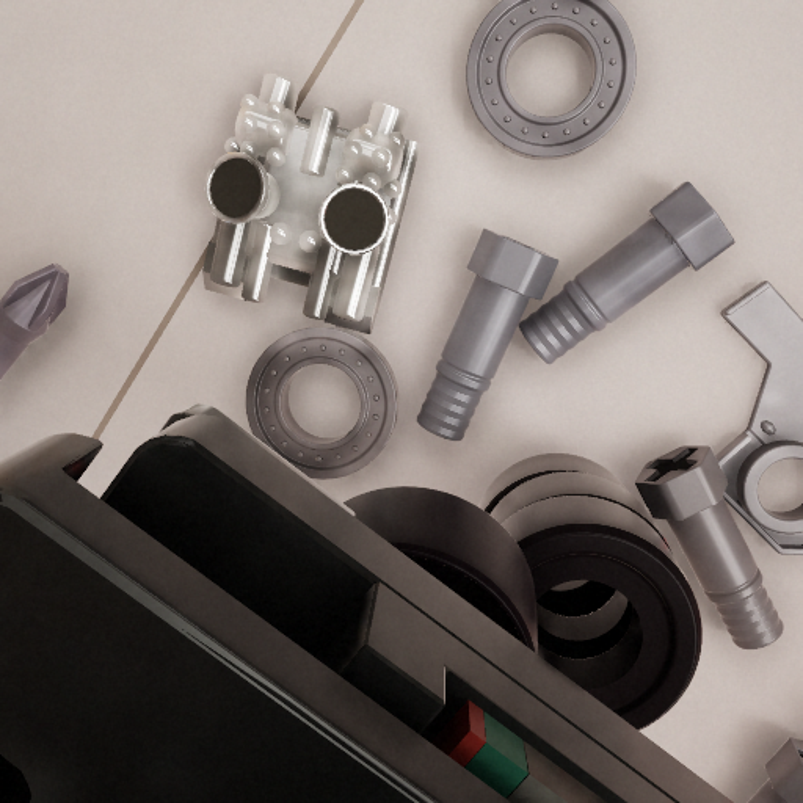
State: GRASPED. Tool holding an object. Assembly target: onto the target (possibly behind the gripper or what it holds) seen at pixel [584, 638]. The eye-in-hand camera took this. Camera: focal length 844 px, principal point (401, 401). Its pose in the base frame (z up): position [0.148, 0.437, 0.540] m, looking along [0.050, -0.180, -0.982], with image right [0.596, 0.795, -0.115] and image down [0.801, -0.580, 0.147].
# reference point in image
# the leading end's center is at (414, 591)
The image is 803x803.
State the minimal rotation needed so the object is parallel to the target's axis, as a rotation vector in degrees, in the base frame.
[-8, -8, 0]
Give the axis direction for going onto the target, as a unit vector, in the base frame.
[0.00, 0.00, -1.00]
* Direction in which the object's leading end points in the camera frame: [0.14, -0.33, 0.93]
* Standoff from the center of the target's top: 6.6 mm
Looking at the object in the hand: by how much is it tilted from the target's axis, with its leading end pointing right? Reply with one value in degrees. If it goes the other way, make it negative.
2
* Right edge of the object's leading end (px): (534, 596)
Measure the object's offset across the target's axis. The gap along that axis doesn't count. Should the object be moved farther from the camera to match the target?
Yes
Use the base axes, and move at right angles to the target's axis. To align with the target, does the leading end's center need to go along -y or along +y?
+y
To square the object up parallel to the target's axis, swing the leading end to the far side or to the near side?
Far side
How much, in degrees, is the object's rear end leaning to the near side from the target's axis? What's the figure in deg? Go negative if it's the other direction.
-11
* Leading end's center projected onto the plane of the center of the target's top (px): (417, 578)
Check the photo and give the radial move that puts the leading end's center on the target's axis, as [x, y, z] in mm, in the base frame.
[27.8, 19.4, 0.0]
